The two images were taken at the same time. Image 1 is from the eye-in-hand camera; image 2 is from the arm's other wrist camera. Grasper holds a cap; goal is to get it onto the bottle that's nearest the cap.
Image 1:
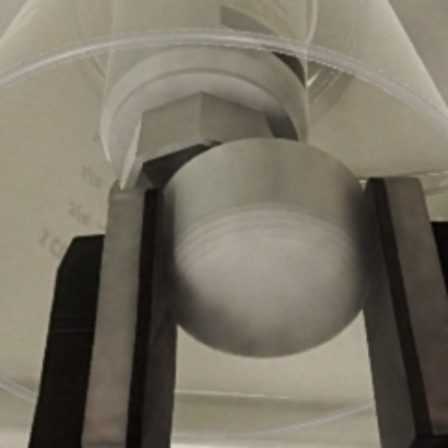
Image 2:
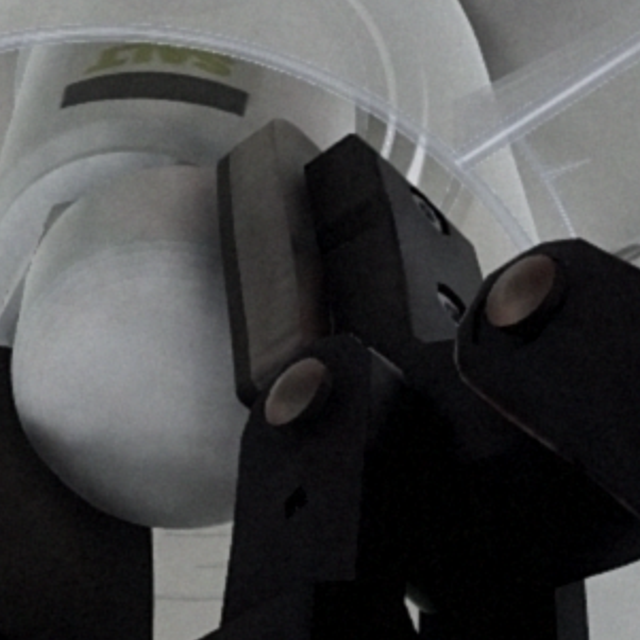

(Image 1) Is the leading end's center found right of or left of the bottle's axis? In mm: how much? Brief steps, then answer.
Leading end at (262, 226), bottle at (202, 203)
Gap along the axis ≈ 5.1 mm
Pushed straight on, it lands at (261, 203)
Its miss has a component of 59.3 px right
Scale that way ≈ 6.38 px/mm
Offset = 59.3 / 6.38 = 9.3 mm
=> 9.3 mm right
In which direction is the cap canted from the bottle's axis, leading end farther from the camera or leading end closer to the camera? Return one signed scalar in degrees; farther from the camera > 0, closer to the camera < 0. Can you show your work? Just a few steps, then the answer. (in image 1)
If it were straight, the cap would be seen about 45° from end-on
It's seen about 42° from end-on
Its back end leans 45 - 42 = 3° closer to the camera, so its leading end points farther from the camera
=> 3
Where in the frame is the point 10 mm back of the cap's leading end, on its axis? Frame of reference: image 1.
(265, 273)
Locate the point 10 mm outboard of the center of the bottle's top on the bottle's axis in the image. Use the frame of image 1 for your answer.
(200, 250)
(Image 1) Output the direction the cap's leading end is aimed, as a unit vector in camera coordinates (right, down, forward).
[-0.03, -0.68, 0.73]
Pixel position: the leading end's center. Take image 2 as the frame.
(191, 325)
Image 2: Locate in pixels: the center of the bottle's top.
(124, 350)
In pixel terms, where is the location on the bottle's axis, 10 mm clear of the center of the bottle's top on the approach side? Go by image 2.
(110, 402)
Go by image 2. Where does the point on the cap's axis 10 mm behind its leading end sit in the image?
(176, 373)
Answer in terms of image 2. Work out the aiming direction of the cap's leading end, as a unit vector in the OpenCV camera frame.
[0.11, -0.41, 0.90]
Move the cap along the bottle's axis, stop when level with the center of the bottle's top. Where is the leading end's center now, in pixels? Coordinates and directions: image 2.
(196, 300)
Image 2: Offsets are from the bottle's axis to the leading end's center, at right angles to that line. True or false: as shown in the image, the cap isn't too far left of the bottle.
True
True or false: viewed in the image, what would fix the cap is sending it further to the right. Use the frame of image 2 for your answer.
False
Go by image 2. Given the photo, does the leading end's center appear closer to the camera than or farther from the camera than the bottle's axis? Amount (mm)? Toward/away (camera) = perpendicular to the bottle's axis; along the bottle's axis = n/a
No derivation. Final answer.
7.4 mm closer
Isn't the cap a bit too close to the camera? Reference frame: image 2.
Yes
